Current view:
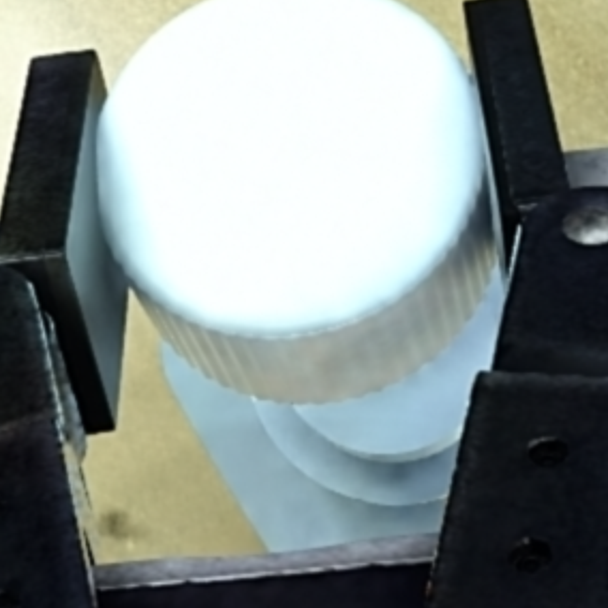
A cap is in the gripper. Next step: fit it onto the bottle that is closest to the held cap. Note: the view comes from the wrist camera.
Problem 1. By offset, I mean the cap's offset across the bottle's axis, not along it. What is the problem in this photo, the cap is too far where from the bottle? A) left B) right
A

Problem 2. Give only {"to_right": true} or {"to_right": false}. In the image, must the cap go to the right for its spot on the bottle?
{"to_right": true}

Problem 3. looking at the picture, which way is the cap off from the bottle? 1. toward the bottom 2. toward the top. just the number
2

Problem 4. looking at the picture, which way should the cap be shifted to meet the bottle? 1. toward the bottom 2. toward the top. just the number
1

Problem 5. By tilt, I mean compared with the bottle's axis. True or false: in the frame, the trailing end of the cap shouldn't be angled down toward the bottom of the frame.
False

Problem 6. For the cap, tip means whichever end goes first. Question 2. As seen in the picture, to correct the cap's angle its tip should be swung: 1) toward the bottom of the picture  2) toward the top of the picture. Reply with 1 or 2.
2
